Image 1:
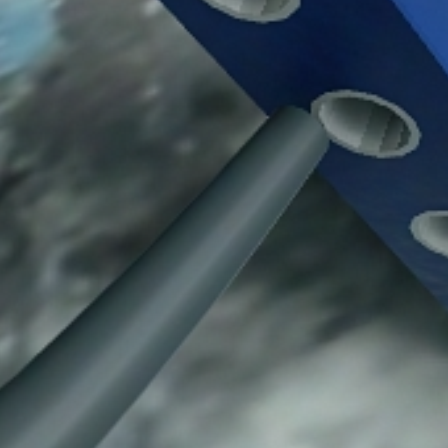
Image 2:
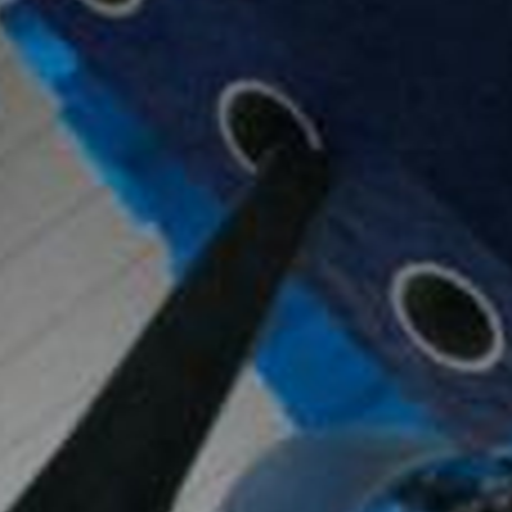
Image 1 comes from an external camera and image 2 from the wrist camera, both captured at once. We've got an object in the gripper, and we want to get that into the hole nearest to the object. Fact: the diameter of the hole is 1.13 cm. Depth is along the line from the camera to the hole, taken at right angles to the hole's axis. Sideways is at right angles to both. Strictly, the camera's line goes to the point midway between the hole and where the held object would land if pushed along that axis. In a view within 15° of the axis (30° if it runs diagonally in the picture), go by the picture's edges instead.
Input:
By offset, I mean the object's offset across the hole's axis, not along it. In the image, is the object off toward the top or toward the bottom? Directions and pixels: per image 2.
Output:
Bottom
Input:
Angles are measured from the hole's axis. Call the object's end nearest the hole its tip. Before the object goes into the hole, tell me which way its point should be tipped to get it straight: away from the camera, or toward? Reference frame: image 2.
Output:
Toward
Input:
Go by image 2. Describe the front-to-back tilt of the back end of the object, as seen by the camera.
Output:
Leaning toward the camera
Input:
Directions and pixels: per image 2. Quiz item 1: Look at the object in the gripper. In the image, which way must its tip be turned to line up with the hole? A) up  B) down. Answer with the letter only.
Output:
B
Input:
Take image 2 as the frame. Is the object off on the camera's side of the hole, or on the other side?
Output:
the camera's side
